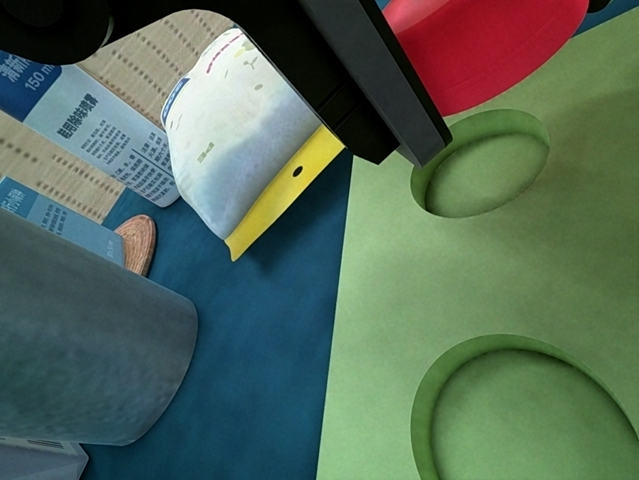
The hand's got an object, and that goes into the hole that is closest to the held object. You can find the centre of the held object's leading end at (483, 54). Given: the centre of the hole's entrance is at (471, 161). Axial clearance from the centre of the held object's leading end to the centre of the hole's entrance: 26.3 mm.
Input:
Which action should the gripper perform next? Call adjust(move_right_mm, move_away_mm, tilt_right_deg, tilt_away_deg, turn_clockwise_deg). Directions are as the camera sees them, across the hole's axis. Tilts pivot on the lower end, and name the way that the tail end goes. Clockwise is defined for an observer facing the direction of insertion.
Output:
adjust(-10.1, 3.8, 3, -8, 0)
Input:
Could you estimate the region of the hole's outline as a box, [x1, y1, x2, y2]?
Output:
[410, 109, 549, 217]
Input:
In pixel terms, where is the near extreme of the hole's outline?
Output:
(491, 210)
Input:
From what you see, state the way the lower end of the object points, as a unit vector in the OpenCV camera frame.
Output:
[0.65, 0.57, 0.50]
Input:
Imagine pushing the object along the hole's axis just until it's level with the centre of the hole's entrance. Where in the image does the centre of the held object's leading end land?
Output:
(521, 150)
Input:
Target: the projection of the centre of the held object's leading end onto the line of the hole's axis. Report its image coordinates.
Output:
(425, 78)
